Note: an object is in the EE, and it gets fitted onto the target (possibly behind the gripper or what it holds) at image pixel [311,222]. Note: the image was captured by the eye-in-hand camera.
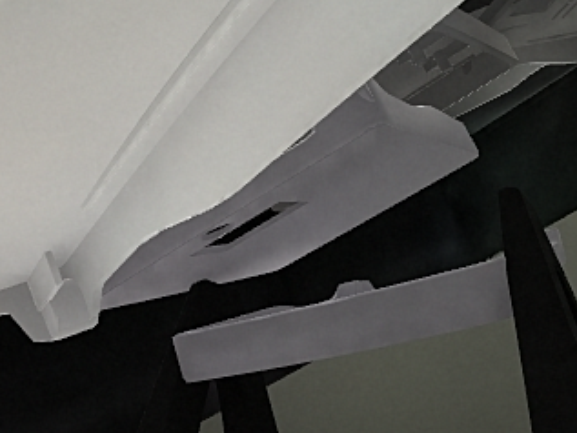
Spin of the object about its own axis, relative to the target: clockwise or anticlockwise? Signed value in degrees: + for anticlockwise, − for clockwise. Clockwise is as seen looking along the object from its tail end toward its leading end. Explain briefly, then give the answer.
Across its leading end, its midline runs from [273, 304] to [538, 236]
Matched to the target, that would run from [269, 305] to [539, 236]
So it's rolled about 3° anticlockwise
Final answer: 3

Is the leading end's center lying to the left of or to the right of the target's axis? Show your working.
Leading end at [396, 274], target at [311, 222]
Gap along the axis ≈ 17.4 mm
Pushed straight on, it lands at [361, 207]
Its miss has a component of 51.7 px to the right
Scale that way ≈ 4.51 px/mm
Offset = 51.7 / 4.51 = 11.5 mm
Final answer: Right

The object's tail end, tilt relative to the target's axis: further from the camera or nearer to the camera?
Further

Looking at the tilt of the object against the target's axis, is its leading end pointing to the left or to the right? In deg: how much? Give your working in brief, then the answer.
Leading end at [396, 274]
10 mm back along its center line: [407, 316]
If it were straight, that would be at [416, 312]
The difference has a component of 9.5 px to the left
At about 4.37 px/mm, that's 9.5 / 4.37 = 2.2 mm
Its tail end leans asin(2.2 / 10) = 13° that way, so its leading end points to the right
Final answer: Right, 13°
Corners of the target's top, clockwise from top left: [63, 319], [386, 120], [483, 154], [276, 271]
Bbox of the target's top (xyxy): [63, 120, 483, 319]
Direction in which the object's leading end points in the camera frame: [-0.26, -0.96, 0.12]
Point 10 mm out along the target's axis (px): [332, 265]
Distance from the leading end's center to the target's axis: 17.7 mm
